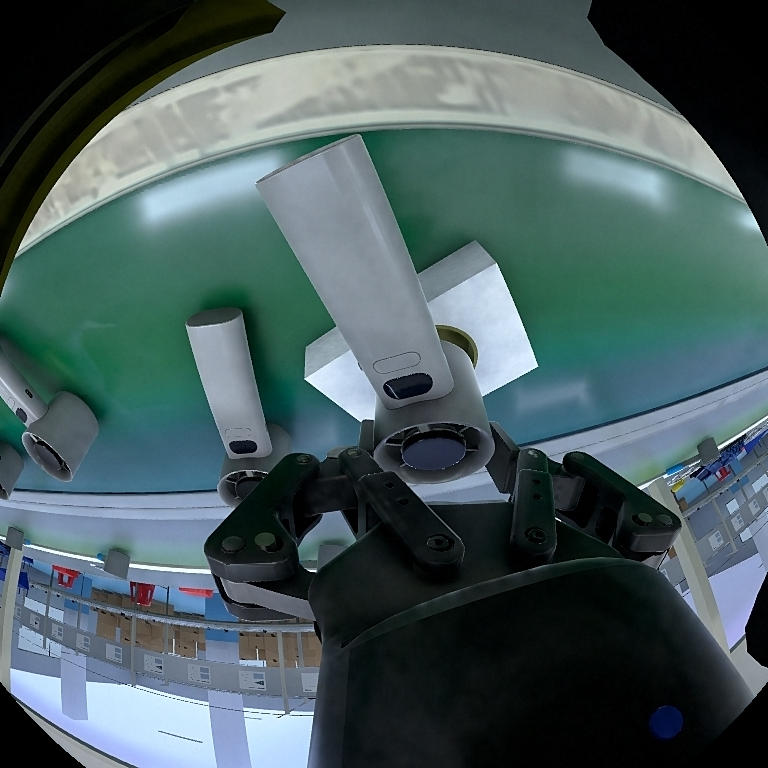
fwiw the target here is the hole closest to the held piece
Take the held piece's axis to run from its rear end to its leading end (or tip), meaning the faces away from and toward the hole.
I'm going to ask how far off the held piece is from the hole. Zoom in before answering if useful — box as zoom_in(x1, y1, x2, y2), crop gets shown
zoom_in(320, 270, 510, 460)
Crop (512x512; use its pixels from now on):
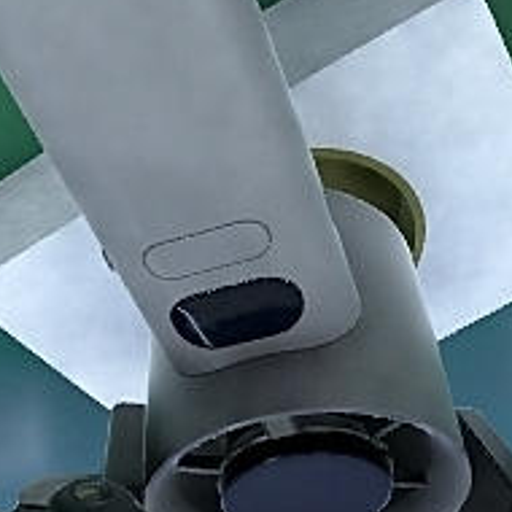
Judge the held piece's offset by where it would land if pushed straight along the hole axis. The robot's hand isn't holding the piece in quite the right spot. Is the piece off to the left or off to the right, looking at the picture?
It's off to the left.
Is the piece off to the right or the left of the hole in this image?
The left
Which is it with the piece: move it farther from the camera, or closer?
Move it farther from the camera, 3.0 mm.
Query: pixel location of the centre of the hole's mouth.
(291, 262)
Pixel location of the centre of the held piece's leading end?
(283, 284)
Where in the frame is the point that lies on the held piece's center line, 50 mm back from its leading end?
(306, 488)
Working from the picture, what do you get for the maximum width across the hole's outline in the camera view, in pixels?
261 px
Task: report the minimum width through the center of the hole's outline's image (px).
182 px
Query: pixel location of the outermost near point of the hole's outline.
(260, 166)
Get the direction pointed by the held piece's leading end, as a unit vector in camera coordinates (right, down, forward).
[0.00, -0.73, 0.68]
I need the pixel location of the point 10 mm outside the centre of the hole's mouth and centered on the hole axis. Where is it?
(302, 294)
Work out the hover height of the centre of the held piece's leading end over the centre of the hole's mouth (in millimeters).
8.1 mm
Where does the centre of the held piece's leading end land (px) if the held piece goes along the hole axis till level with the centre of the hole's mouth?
(275, 258)
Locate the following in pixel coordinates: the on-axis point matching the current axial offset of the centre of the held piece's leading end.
(300, 288)
